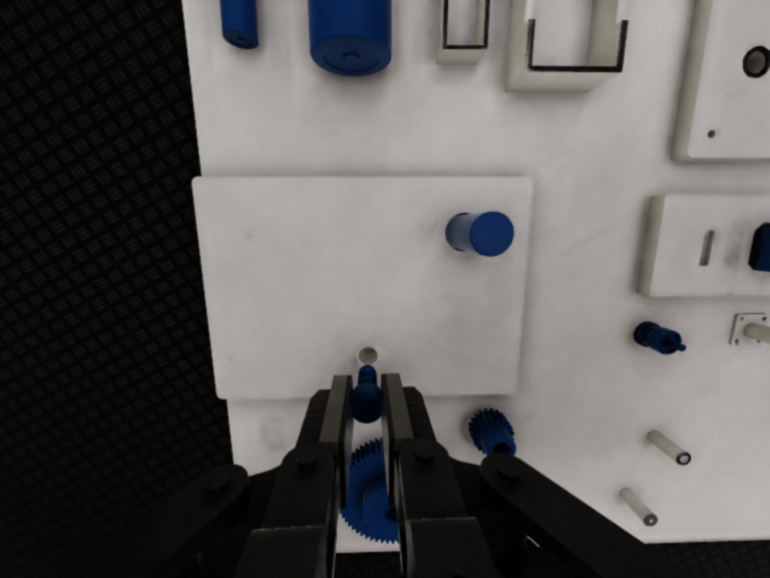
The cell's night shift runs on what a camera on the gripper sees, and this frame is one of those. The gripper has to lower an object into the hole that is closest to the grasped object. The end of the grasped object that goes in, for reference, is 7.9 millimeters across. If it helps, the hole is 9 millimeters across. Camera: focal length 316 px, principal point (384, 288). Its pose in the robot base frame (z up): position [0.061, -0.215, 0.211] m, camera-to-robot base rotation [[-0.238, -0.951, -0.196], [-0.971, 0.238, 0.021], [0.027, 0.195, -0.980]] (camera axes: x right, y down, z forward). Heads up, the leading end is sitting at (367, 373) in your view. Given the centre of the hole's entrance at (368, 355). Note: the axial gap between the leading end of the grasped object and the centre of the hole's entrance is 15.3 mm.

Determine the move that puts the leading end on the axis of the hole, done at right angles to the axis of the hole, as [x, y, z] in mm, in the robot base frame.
[1.6, -0.3, 0.0]

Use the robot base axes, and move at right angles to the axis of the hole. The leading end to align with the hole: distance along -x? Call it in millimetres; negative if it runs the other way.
-2

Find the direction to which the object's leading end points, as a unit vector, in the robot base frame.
[0.00, 0.02, -1.00]

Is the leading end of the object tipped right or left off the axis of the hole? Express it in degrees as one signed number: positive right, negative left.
-1

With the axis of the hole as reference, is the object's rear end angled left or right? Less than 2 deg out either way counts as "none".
none

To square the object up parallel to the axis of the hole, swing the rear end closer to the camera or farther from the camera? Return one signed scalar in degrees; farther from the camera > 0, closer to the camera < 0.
0

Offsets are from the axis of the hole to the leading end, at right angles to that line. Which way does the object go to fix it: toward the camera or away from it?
Toward the camera, 2 mm.

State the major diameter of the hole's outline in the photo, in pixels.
18 px

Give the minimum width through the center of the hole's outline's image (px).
17 px

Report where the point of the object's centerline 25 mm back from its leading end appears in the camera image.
(367, 404)

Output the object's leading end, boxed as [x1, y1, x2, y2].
[358, 364, 376, 381]

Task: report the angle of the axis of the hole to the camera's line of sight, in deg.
23 deg

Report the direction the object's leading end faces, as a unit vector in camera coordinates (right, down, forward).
[-0.05, -0.19, 0.98]

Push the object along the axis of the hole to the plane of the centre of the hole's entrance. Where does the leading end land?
(368, 359)
